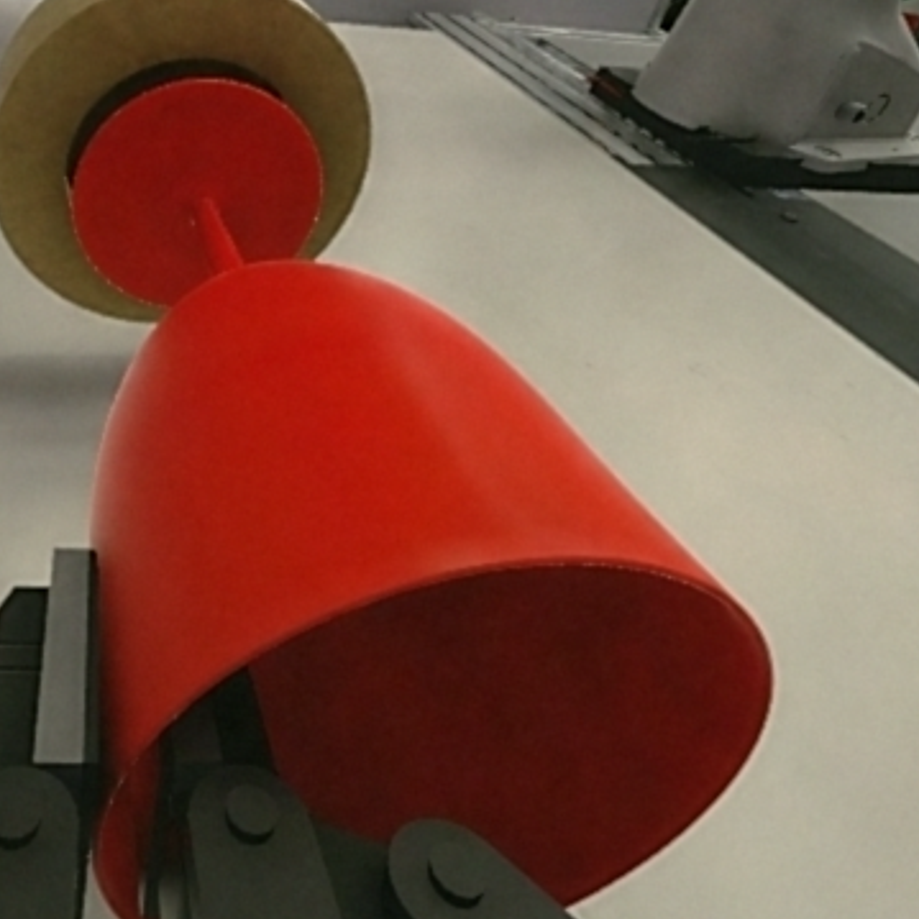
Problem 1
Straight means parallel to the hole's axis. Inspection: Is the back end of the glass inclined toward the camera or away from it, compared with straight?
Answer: The back end is inclined 5° toward the camera.
